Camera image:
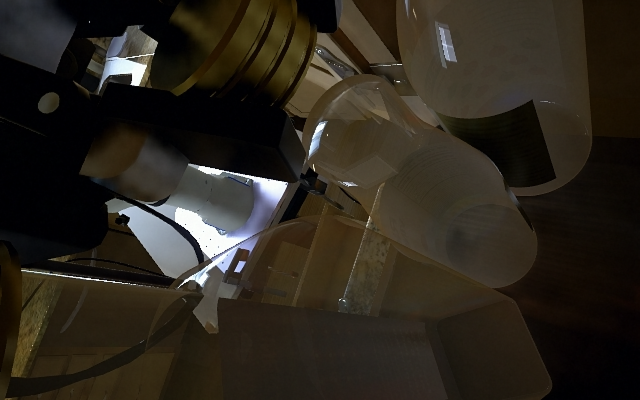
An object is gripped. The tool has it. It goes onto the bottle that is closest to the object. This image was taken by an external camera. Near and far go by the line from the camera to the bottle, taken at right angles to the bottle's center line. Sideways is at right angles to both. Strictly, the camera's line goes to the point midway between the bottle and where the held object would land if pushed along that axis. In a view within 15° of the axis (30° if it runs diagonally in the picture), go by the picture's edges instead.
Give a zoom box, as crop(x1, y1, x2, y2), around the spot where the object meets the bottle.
crop(110, 0, 430, 320)
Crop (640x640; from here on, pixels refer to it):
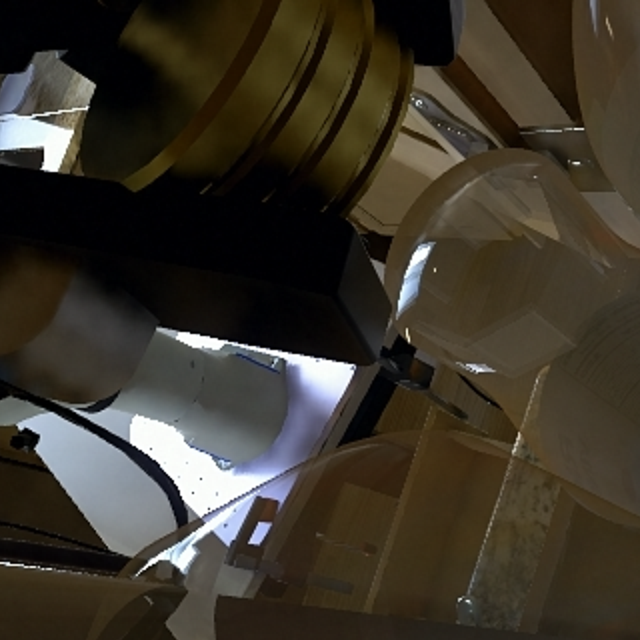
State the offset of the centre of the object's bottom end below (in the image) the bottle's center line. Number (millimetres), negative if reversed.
3
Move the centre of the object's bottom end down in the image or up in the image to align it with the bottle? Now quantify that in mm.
up, 3 mm
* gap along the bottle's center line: 30 mm
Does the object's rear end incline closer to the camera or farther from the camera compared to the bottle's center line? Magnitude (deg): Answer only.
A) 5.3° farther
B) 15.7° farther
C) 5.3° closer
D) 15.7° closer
A
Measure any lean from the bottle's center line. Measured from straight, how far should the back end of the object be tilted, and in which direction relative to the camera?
5.3°, toward the camera
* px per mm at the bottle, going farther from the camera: 5.2
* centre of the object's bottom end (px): (301, 144)
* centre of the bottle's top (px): (472, 249)
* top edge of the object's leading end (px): (391, 17)
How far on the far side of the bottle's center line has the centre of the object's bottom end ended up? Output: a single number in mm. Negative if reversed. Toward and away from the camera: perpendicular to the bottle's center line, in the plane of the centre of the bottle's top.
4
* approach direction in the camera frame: [0.58, 0.29, 0.76]
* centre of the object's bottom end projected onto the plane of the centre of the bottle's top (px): (444, 256)
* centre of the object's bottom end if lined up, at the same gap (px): (332, 131)
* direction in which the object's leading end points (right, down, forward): [0.63, 0.34, 0.70]
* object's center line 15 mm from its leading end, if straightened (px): (197, 63)
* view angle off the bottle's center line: 43.0°
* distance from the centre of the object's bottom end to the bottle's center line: 5 mm
